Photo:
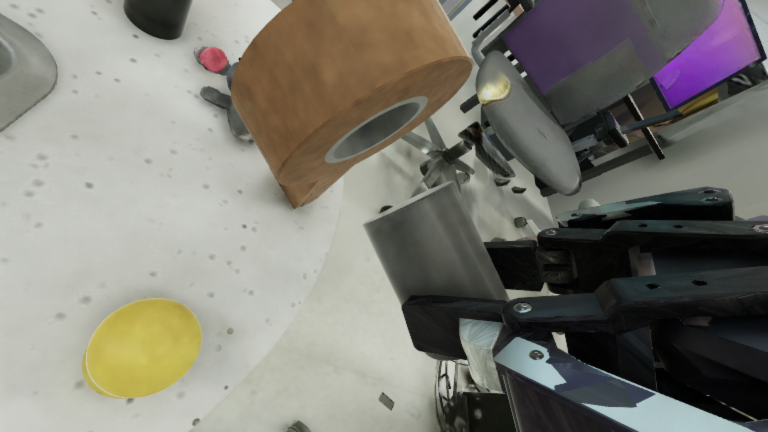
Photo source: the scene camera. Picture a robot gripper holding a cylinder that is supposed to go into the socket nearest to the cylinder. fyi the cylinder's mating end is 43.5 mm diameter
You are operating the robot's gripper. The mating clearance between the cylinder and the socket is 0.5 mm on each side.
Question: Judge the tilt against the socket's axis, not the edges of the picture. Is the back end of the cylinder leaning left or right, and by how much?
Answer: Left, 5°
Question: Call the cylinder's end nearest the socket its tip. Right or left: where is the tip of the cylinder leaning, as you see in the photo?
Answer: right
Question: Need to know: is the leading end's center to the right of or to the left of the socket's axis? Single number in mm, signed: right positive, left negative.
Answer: -3.7
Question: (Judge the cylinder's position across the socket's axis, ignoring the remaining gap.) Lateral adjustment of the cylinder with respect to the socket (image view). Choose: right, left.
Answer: Right
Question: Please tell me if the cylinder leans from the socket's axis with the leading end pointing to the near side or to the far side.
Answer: near side
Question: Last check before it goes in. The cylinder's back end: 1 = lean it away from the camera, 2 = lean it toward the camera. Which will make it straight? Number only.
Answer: 2
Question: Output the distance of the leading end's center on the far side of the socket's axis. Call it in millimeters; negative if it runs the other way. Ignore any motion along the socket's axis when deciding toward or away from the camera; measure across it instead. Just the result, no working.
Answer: -6.2
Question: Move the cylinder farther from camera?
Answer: Yes
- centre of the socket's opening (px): x=376, y=132
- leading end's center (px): x=406, y=202
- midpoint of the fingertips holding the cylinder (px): x=434, y=289
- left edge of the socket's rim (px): x=334, y=158
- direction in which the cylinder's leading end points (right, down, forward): [-0.44, -0.90, -0.06]
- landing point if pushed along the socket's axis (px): x=367, y=134
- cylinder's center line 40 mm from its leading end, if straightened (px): x=453, y=282
